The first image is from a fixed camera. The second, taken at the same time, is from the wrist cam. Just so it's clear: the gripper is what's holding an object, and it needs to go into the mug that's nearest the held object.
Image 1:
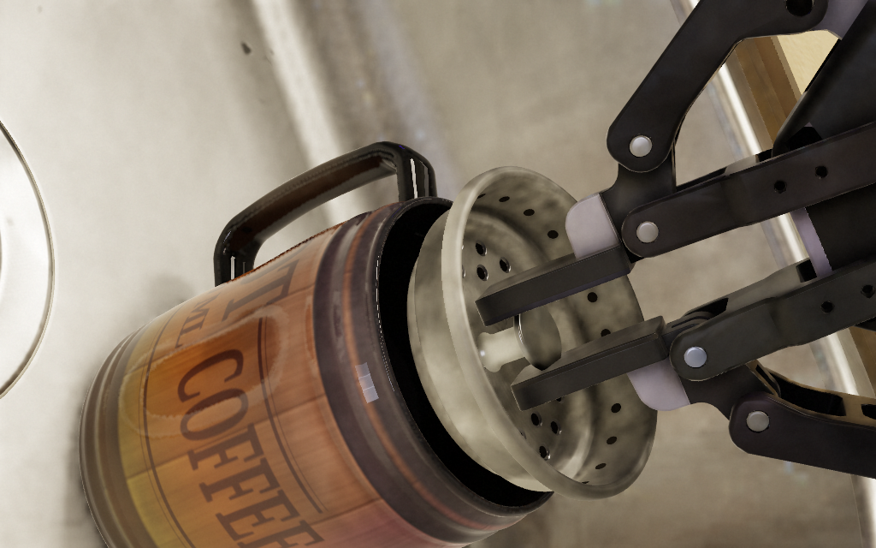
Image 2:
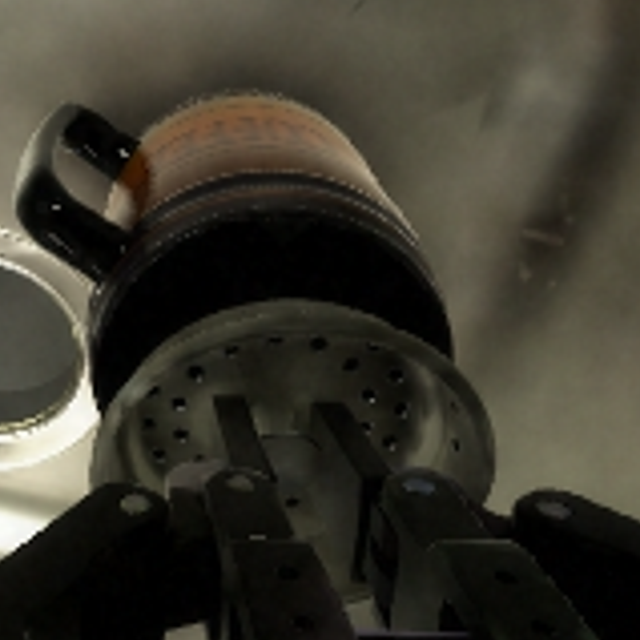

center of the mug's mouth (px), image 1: (482, 349)
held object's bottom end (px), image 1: (487, 353)
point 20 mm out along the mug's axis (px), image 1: (547, 323)
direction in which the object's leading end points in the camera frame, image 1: [-0.76, 0.32, 0.56]
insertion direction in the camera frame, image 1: [-0.79, 0.36, 0.50]
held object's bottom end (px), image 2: (272, 414)
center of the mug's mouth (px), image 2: (269, 381)
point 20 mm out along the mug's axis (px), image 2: (280, 434)
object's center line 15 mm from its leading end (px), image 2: (281, 460)
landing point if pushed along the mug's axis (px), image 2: (269, 403)
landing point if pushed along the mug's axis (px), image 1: (473, 359)

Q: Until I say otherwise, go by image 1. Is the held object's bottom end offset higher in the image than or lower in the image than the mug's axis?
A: lower

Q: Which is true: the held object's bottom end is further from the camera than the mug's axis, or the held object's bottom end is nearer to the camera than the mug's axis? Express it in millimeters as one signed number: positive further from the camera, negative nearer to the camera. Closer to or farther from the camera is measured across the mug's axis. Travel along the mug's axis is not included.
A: -6.1

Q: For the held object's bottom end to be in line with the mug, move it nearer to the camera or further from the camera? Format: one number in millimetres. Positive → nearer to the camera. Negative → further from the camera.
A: -6.1

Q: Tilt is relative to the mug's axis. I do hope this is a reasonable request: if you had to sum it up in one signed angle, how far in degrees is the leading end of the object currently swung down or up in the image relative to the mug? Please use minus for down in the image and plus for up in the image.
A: +2°

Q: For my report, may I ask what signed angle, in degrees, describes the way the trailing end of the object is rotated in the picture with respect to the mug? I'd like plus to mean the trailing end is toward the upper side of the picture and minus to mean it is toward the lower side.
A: -2°

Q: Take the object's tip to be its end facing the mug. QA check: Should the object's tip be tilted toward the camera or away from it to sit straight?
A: The tip should be tilted 4° toward the camera.

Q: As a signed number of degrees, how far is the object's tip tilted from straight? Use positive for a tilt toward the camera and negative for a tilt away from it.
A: -4°

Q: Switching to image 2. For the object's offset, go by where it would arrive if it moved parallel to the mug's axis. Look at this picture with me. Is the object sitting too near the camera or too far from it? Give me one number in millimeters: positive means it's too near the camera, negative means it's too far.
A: -6.3 mm
